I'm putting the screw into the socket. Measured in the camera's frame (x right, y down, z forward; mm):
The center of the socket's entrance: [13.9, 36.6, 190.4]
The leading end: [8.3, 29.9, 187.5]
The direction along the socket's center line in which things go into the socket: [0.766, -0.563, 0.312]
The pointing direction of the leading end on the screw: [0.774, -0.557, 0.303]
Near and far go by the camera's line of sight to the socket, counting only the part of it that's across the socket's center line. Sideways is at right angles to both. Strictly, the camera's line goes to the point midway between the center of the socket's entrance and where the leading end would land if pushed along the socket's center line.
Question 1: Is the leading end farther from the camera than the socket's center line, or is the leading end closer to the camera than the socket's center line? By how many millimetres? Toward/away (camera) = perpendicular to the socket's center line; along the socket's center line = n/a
4.1 mm closer
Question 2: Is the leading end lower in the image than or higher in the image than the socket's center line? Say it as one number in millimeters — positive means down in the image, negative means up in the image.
-8.1
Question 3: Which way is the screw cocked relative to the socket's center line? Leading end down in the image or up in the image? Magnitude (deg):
1 degree down
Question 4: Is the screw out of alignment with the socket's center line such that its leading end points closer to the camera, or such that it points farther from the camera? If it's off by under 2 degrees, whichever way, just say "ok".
ok
